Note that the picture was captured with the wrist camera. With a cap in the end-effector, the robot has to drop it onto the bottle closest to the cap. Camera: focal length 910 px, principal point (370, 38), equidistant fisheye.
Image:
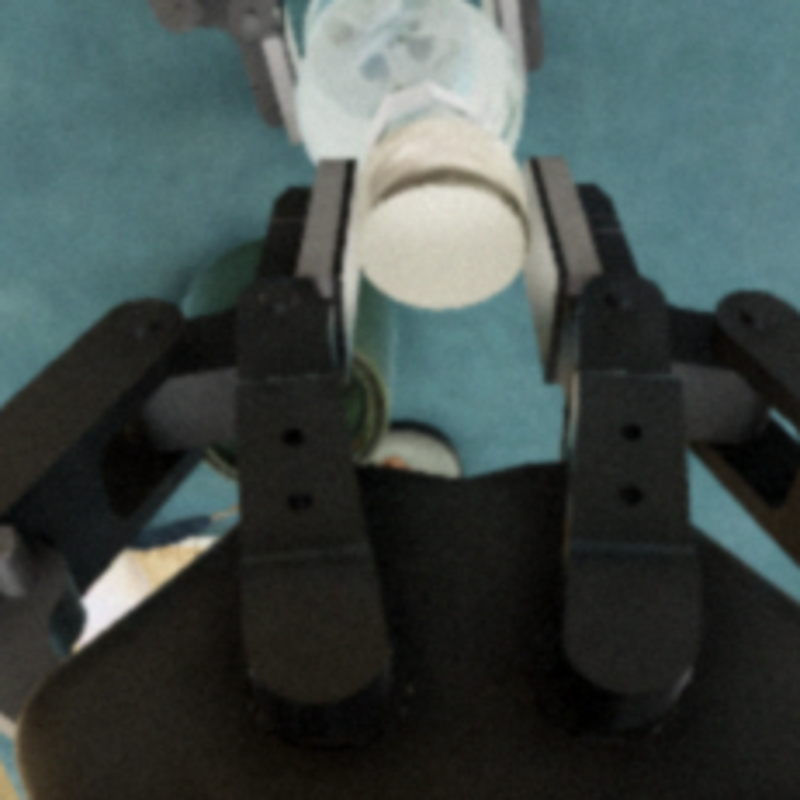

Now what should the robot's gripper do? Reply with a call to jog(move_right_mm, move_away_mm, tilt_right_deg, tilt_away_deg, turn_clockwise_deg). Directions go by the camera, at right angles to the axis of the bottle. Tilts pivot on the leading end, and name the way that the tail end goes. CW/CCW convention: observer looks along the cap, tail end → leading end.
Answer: jog(0.1, -0.2, 10, -16, 0)
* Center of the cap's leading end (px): (439, 183)
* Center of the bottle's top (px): (431, 159)
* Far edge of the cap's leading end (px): (463, 240)
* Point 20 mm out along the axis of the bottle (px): (443, 192)
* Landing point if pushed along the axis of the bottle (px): (431, 160)
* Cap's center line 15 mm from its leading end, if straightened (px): (449, 212)
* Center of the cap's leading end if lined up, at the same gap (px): (439, 182)
